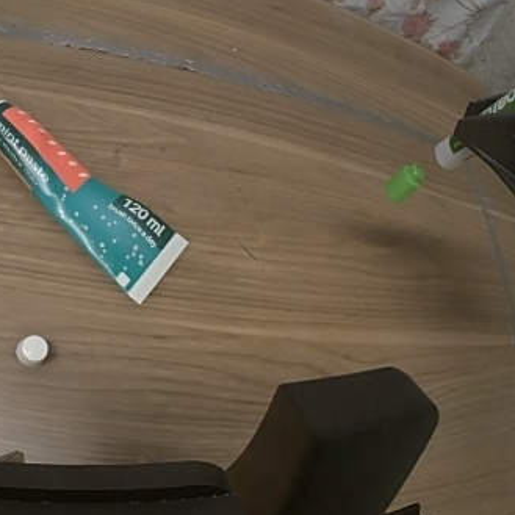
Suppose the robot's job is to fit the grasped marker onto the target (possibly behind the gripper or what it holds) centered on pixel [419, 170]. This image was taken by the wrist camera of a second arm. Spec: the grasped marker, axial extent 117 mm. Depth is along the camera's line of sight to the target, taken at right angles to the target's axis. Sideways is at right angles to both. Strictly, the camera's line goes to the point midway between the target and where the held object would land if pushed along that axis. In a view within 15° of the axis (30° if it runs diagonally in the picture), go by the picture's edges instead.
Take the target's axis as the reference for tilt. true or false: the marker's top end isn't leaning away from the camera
true
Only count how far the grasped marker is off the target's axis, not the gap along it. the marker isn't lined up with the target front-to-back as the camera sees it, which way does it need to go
back, away from the camera
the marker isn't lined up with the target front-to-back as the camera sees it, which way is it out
forward, toward the camera
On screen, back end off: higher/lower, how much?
Lower, 7°
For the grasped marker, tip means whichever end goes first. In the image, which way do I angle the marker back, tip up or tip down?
Tip down
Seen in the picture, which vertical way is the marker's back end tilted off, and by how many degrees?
Down, 7°
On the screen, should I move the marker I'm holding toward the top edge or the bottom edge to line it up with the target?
top
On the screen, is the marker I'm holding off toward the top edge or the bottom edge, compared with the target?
bottom
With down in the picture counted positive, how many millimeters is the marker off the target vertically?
4.4 mm
